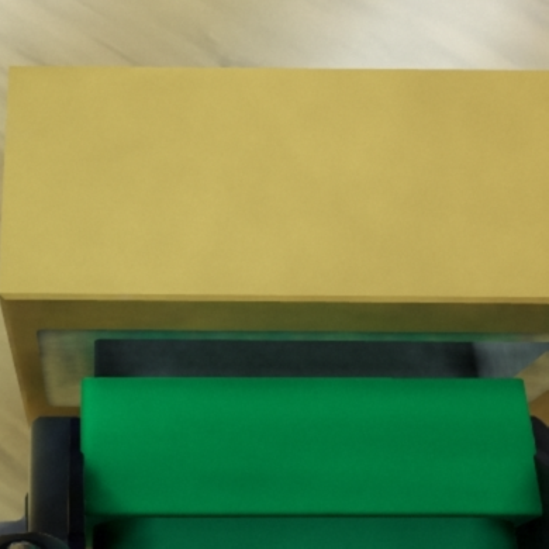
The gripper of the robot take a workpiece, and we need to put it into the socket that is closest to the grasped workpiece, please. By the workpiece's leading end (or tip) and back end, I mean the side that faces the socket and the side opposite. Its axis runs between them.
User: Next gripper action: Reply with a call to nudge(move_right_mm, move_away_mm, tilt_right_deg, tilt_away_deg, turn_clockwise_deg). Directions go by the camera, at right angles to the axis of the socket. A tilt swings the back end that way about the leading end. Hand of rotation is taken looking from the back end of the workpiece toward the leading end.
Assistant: nudge(3.4, -4.9, -1, 0, 0)
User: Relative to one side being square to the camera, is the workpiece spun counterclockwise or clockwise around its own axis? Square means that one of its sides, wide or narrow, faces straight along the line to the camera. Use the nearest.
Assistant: Clockwise
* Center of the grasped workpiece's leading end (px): (285, 406)
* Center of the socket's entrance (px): (305, 373)
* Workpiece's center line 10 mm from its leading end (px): (290, 471)
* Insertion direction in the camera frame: [0.01, -0.90, 0.43]
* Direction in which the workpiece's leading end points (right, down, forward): [0.00, -0.90, 0.43]
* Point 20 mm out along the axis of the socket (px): (315, 508)
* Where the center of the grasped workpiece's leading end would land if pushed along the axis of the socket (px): (283, 383)
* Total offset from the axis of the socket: 6 mm
